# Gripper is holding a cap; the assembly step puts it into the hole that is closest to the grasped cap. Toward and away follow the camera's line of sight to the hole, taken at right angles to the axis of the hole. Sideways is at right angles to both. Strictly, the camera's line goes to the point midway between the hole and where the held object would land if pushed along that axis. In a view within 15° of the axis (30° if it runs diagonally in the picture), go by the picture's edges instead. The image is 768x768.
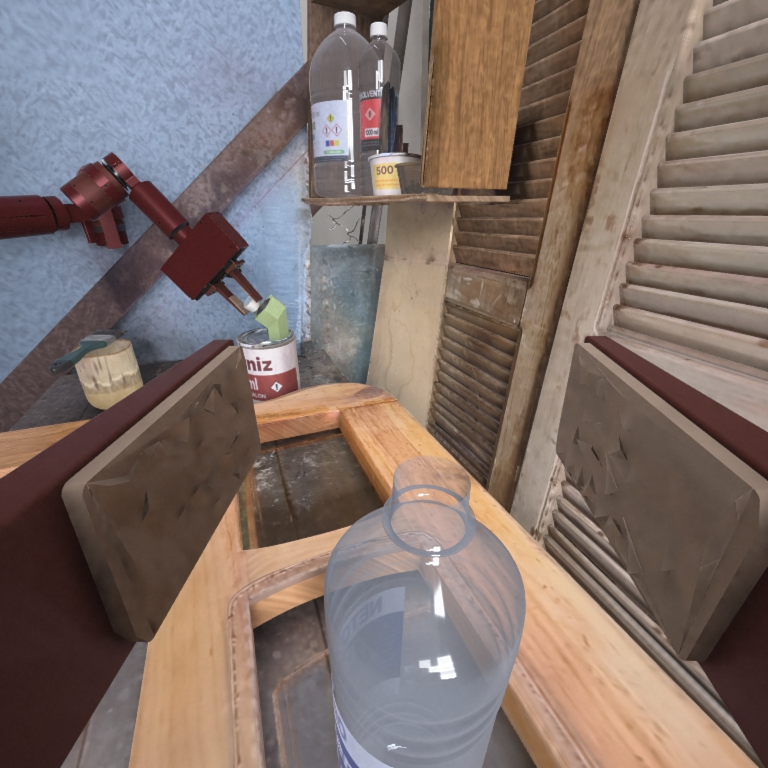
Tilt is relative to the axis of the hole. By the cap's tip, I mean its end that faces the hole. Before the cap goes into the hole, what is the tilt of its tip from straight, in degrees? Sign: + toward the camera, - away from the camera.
-8°
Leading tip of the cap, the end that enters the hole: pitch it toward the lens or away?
Toward the lens
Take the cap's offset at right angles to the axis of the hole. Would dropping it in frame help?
No
